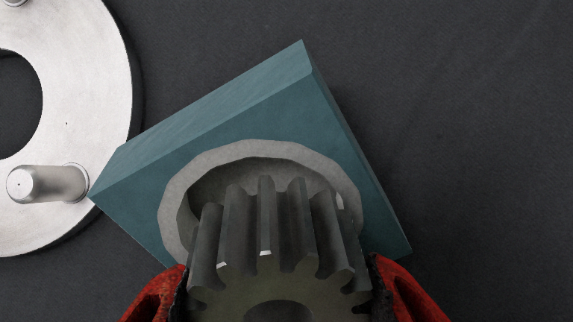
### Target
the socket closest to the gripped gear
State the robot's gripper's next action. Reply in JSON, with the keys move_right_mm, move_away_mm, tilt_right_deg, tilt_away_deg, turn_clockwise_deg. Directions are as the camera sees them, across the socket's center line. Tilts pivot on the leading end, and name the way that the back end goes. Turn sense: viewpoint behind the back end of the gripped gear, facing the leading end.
{"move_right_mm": -3.2, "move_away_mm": -0.3, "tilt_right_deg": 0, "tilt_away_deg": 0, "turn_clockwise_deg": 0}
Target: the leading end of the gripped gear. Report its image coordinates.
(274, 238)
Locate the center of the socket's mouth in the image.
(262, 227)
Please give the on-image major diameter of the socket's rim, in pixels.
168
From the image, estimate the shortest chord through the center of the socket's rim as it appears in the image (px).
126
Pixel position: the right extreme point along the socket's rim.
(346, 225)
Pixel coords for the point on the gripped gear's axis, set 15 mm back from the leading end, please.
(276, 284)
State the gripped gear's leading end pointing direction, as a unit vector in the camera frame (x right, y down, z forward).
[-0.06, -0.54, 0.84]
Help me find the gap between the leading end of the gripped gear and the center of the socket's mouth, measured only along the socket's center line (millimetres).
4.0
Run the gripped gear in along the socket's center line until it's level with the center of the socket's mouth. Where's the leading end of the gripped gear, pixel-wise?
(274, 228)
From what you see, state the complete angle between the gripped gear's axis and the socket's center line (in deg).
0
